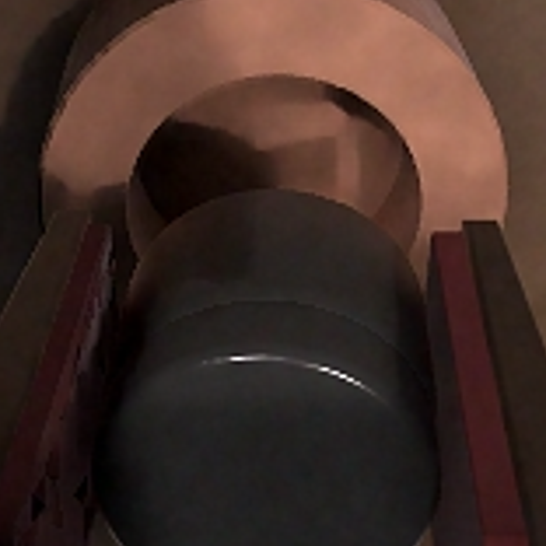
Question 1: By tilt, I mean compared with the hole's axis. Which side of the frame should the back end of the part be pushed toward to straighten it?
Right
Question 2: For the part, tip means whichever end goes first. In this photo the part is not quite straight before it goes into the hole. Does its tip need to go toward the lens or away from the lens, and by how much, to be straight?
Toward the lens, 2°
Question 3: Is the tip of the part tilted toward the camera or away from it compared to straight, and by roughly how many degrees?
Away from the camera, 2°
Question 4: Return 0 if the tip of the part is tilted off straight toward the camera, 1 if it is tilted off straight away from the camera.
1
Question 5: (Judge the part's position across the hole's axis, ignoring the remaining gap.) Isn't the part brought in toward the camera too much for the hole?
No
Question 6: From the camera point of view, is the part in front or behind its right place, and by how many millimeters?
Behind, 4.2 mm
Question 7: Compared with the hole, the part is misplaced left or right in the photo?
Left
